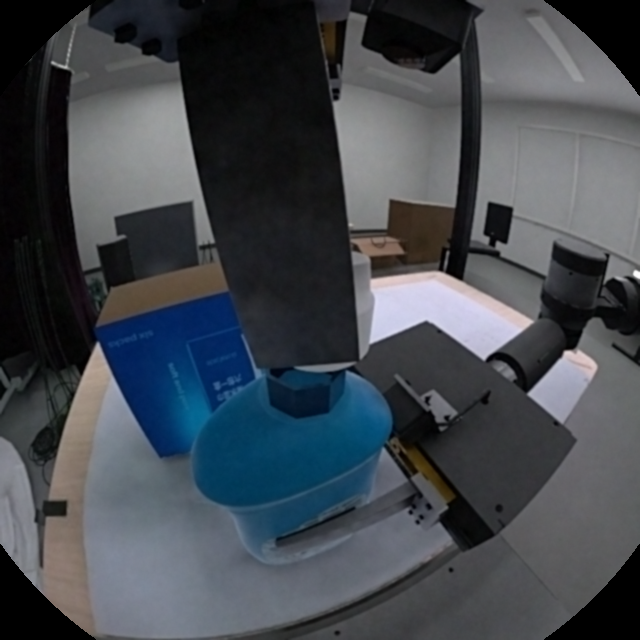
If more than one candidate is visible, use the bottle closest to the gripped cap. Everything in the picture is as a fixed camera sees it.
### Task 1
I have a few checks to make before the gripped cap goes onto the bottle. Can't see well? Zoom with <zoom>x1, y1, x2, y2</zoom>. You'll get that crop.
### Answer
<zoom>230, 250, 410, 430</zoom>
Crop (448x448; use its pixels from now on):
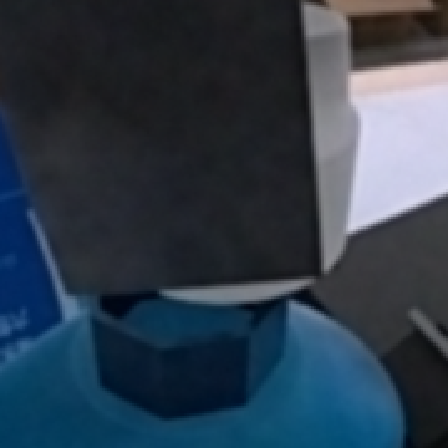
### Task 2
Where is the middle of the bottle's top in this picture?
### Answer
(183, 275)
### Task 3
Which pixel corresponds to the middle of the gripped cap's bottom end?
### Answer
(224, 223)
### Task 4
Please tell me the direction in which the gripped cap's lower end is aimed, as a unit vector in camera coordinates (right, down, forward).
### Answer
[0.01, 0.87, 0.49]
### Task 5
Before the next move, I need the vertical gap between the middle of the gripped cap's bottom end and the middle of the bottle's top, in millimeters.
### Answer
4
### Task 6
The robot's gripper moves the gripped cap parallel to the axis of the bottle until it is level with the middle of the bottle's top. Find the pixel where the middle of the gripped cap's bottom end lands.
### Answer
(223, 250)
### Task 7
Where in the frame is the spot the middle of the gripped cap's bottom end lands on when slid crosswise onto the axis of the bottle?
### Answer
(182, 248)
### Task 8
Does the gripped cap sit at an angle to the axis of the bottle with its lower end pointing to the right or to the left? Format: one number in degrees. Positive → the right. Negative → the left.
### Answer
1
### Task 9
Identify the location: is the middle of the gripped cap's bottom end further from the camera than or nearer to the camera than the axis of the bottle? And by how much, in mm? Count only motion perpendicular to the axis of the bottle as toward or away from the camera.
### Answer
5 mm further
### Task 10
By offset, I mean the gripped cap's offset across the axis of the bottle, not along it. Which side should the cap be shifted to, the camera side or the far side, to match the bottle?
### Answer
The camera side, 5 mm.
